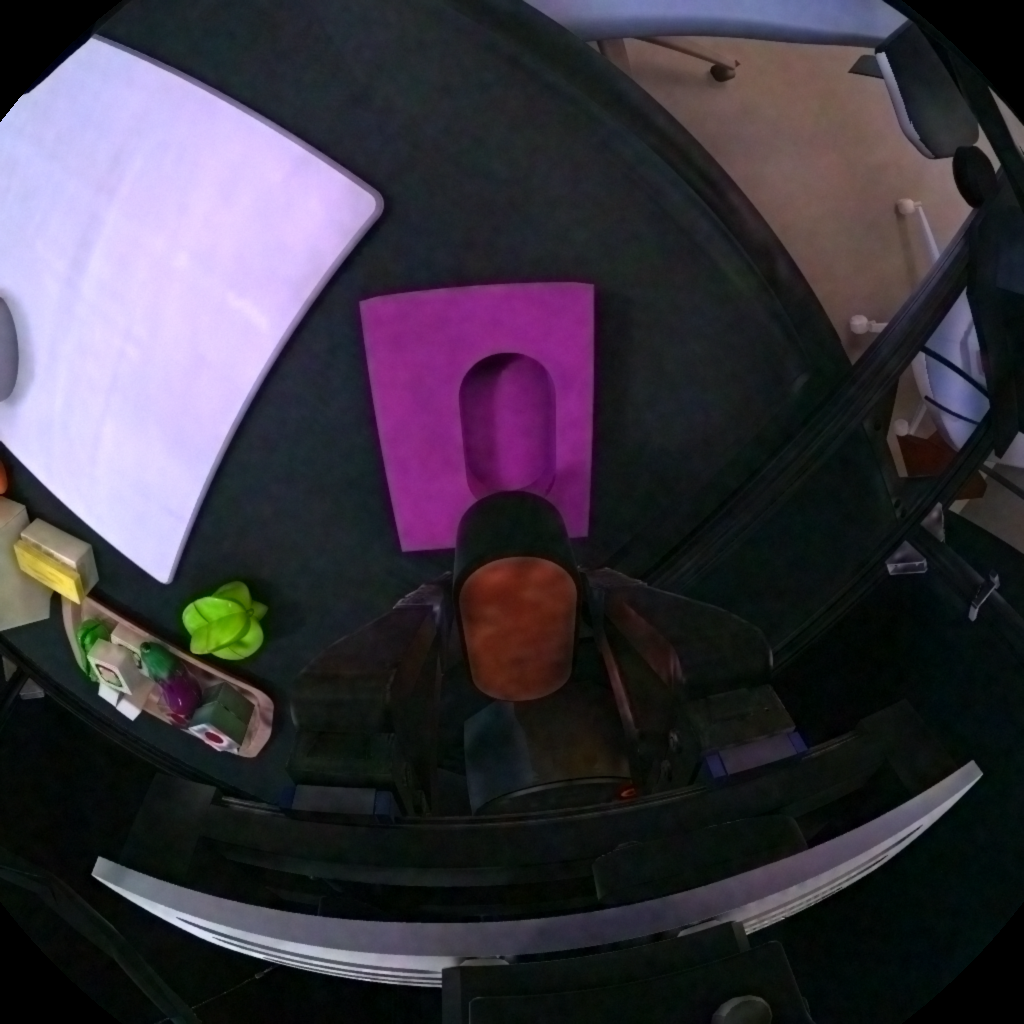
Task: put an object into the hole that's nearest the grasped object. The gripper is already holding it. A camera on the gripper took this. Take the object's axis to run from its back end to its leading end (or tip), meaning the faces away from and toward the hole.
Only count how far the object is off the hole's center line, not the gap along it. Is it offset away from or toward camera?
Away
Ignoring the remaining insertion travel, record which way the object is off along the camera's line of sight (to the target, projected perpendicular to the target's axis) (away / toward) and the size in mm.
Away, 34.2 mm
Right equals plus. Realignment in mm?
6.8 mm
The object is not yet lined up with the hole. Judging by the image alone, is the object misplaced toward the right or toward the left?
Toward the left
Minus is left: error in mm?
-6.8 mm
